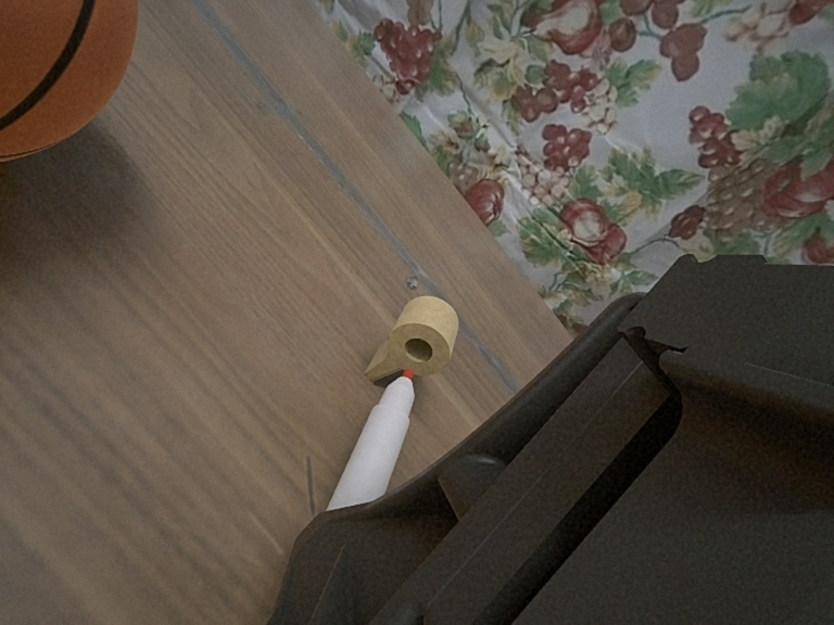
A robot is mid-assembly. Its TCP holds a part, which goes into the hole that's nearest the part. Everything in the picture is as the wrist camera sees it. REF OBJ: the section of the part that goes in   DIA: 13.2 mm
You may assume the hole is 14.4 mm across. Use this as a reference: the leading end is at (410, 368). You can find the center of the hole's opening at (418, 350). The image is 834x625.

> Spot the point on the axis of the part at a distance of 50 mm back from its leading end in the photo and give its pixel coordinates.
(370, 467)
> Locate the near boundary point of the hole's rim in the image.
(422, 339)
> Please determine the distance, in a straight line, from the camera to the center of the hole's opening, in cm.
18.4 cm
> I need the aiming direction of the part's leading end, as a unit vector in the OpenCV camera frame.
[0.28, -0.62, 0.73]
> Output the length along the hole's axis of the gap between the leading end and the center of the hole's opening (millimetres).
12.1 mm
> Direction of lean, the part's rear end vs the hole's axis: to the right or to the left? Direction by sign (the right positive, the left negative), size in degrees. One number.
0
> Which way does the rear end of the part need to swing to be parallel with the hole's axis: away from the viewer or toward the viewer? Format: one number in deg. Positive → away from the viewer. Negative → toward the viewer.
-10
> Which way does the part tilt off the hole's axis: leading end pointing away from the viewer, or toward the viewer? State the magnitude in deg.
toward, 10°
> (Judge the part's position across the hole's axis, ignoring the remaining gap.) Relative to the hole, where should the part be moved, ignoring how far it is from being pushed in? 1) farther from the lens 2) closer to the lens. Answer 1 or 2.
2
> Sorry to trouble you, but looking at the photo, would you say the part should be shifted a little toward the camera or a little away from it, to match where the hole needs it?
toward
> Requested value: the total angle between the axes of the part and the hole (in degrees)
10°
